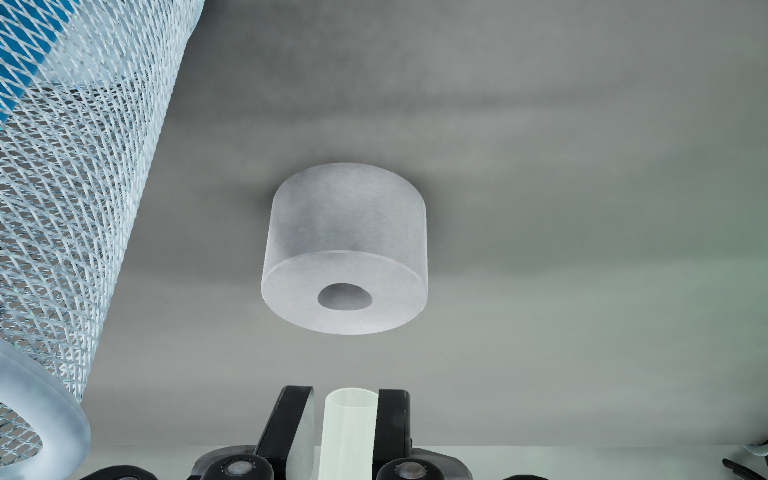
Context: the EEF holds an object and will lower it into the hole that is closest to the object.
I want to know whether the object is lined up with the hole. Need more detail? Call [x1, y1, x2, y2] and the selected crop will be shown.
[220, 160, 540, 480]
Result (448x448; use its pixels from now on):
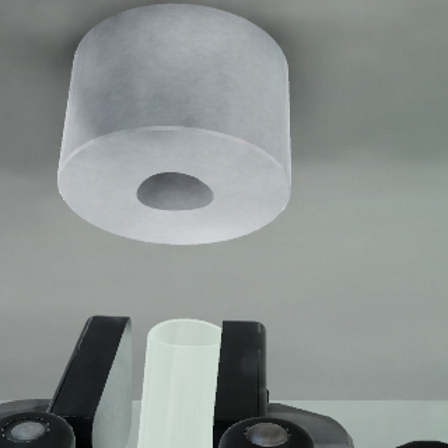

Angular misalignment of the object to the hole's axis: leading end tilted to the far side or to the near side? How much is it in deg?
Near side, 1°

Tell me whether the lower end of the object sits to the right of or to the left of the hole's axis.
Right

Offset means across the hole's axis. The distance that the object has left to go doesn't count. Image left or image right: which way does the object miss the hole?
Image right

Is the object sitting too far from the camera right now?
No

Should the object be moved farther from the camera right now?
Yes
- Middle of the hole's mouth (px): (174, 193)
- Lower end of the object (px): (189, 334)
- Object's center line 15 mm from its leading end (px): (184, 419)
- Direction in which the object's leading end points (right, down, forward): [0.04, -0.83, 0.55]
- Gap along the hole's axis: 32.0 mm
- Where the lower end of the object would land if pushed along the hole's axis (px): (195, 180)
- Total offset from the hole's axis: 6.7 mm
